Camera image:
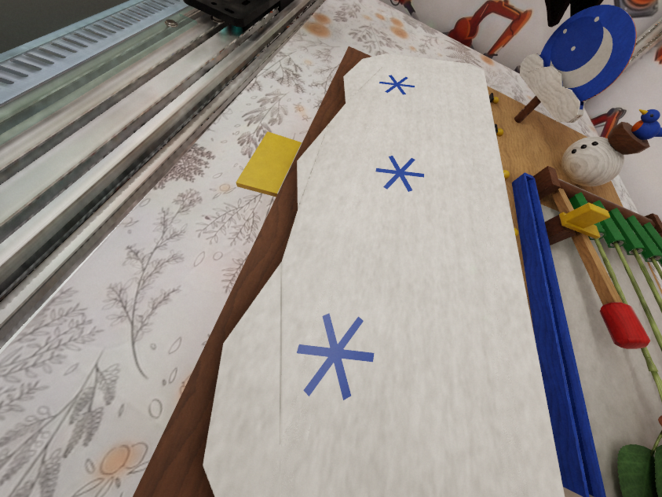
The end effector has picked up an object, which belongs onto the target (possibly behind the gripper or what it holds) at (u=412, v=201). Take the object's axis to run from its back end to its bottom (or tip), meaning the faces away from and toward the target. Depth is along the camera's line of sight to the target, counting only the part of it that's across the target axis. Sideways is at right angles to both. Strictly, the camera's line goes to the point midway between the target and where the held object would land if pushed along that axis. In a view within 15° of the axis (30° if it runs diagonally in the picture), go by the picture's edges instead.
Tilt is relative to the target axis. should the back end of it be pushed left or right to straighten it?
right
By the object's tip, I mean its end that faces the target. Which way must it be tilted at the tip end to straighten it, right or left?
left
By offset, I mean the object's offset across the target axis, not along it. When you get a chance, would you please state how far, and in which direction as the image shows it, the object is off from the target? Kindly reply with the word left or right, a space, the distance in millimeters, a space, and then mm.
left 16 mm
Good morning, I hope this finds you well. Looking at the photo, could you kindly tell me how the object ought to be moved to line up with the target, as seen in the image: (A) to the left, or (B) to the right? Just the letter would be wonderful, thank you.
B
